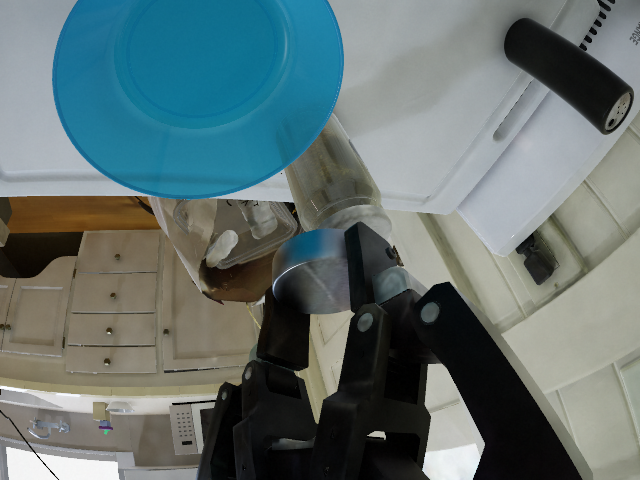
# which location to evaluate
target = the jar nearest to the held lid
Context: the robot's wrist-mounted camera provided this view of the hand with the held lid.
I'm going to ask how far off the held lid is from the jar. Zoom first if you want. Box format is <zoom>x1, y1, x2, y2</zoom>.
<zoom>220, 110, 520, 410</zoom>
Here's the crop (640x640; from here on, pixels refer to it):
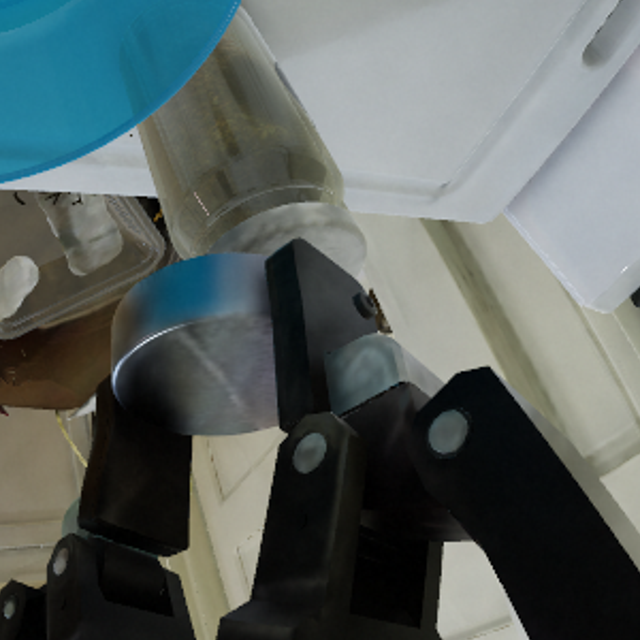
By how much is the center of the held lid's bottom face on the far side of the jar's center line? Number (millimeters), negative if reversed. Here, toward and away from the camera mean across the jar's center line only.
-5.8
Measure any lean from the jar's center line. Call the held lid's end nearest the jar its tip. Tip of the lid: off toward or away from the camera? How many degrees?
Away, 8°
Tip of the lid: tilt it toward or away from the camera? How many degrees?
Toward, 8°
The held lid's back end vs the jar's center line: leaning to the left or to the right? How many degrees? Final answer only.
left, 9°
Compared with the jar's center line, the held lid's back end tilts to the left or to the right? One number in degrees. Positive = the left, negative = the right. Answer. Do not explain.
9
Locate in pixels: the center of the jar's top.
(287, 281)
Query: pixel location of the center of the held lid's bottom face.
(223, 325)
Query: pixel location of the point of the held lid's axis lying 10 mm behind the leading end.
(227, 367)
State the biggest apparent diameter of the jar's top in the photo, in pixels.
178 px
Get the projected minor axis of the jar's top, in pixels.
92 px
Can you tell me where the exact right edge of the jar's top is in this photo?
(369, 250)
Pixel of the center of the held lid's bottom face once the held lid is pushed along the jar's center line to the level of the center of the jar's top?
(212, 294)
